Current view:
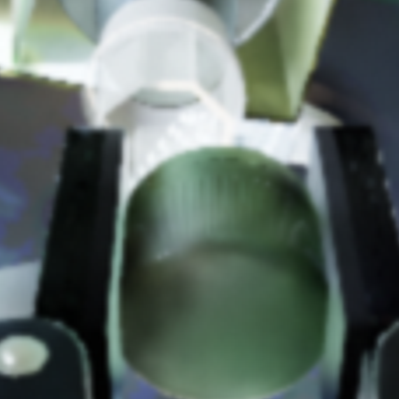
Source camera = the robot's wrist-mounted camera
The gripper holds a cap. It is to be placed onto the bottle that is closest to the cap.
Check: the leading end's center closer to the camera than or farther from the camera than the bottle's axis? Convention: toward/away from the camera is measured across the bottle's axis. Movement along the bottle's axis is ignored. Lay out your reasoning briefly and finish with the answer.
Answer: Leading end at [220, 229], bottle at [162, 140]
Gap along the axis ≈ 17.0 mm
Pushed straight on, it lands at [217, 154]
Its miss has a component of 14.2 px farther from the camera
Scale that way ≈ 5.95 px/mm
Offset = 14.2 / 5.95 = 2.4 mm
=> farther

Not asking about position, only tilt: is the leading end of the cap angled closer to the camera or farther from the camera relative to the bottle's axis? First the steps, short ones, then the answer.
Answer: Leading end at [220, 229]
20 mm back along its center line: [223, 330]
If it were straight, that would be at [225, 339]
The difference has a component of 8.9 px closer to the camera
At about 6.39 px/mm, that's 8.9 / 6.39 = 1.4 mm
Its rear end leans asin(1.4 / 20) = 4° that way, so its leading end points farther from the camera
=> farther

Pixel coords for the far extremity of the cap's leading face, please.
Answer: [219, 306]

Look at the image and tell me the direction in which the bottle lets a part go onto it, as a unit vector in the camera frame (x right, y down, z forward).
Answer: [-0.01, -0.38, 0.92]

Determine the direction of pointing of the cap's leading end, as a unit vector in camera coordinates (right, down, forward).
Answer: [0.00, -0.32, 0.95]

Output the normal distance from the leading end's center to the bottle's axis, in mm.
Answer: 8.0 mm
